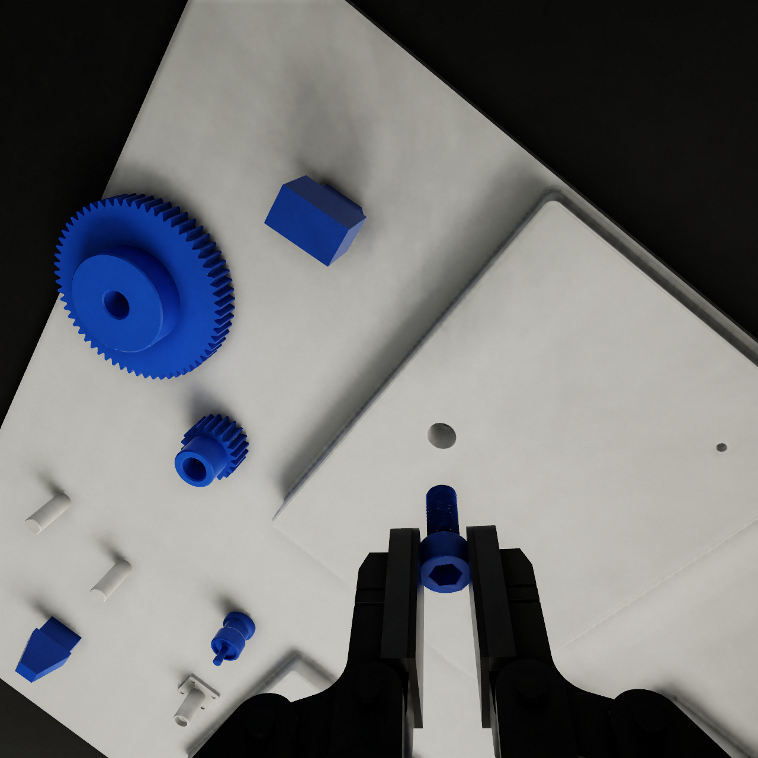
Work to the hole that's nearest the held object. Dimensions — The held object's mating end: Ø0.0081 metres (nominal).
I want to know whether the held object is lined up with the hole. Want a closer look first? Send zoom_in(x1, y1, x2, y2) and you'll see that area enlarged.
zoom_in(350, 390, 590, 630)
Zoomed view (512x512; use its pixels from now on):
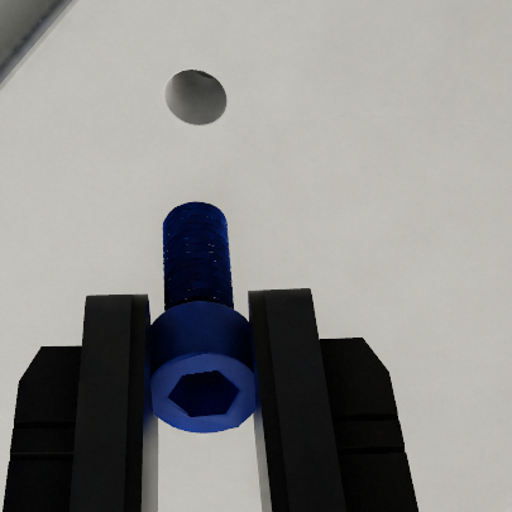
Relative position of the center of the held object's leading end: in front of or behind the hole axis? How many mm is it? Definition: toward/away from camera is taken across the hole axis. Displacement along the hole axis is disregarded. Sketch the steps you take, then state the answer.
Leading end at [194, 224], hole at [195, 97]
Gap along the axis ≈ 30.7 mm
Pushed straight in, it lands at [235, 102]
Its miss has a component of 9.5 px toward the viewer
Scale that way ≈ 5.87 px/mm
Offset = 9.5 / 5.87 = 1.6 mm
So: 1.6 mm in front
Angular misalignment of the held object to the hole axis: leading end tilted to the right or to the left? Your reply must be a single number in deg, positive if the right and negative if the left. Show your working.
Leading end at [194, 224]
20 mm back along its center line: [200, 340]
If it were straight, that would be at [160, 325]
The difference has a component of 43.2 px to the right
At about 8.95 px/mm, that's 43.2 / 8.95 = 4.8 mm
Its back end leans asin(4.8 / 20) = 14° that way, so its leading end points to the left
So: -14
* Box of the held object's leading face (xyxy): [162, 199, 227, 248]
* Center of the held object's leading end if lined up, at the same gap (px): [148, 217]
